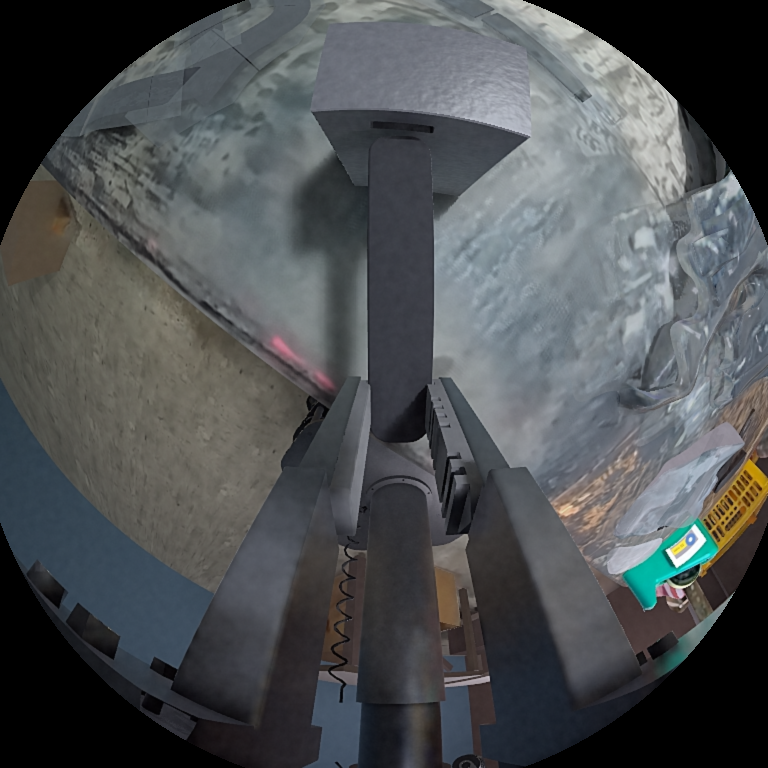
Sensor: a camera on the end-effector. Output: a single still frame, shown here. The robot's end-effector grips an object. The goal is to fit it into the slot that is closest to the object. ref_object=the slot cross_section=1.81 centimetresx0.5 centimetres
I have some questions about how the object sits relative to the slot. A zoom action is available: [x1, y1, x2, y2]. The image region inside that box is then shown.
[230, 90, 520, 380]
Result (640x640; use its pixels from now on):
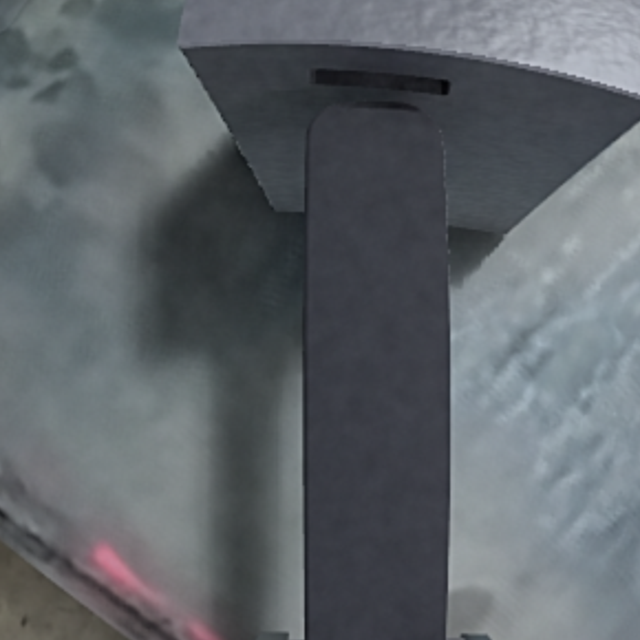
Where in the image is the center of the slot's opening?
[378, 80]
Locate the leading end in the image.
[374, 106]
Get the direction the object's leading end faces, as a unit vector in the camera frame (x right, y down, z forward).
[0.00, -0.97, -0.25]
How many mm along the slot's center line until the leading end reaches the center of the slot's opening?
3.4 mm
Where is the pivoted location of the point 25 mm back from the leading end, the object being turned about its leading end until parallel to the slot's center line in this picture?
[357, 278]
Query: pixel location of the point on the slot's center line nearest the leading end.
[376, 101]
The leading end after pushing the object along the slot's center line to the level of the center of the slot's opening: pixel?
[376, 86]
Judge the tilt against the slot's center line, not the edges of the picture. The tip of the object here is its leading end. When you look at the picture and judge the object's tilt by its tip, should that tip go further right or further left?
The tip should go further right.
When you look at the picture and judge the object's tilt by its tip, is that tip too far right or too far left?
The tip is too far left.
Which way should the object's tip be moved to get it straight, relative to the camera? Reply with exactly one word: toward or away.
toward
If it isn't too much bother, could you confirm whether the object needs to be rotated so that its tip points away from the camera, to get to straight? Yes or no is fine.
No
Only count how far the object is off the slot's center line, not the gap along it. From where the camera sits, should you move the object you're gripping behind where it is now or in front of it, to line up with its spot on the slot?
In front
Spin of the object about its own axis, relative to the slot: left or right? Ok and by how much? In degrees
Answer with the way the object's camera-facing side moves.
1° right
